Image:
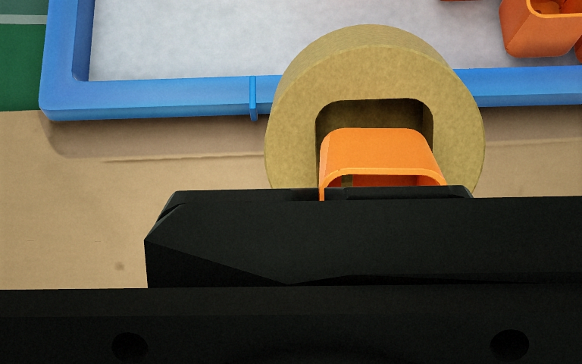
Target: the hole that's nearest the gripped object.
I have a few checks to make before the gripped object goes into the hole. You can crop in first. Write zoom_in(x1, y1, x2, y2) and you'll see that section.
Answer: zoom_in(260, 60, 480, 280)
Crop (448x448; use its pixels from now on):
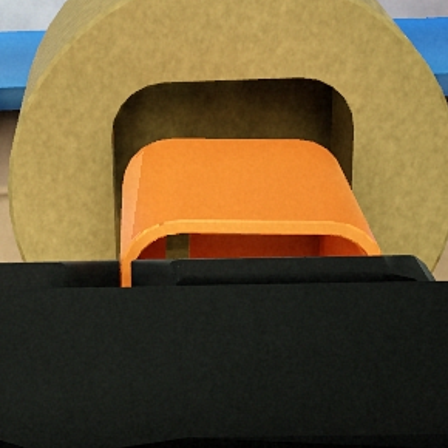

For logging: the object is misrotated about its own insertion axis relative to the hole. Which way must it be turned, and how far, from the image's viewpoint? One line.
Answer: counterclockwise 2.2 degrees

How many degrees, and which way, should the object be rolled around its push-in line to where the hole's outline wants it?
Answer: 2.2° counterclockwise.

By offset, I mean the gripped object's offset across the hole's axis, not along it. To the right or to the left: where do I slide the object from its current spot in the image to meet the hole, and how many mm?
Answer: To the right, 1.6 mm

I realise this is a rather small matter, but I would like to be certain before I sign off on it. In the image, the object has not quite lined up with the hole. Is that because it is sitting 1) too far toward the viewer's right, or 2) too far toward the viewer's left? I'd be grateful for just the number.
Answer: 2

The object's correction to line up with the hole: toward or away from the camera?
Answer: Toward

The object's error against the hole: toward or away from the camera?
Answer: Away
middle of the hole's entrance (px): [232, 194]
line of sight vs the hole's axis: 21.2 degrees
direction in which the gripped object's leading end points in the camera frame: [0.05, -0.38, 0.93]
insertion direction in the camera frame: [0.04, -0.39, 0.92]
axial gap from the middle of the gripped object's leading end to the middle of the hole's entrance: 0.0041 m
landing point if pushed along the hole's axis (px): [227, 227]
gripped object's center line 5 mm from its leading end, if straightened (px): [232, 250]
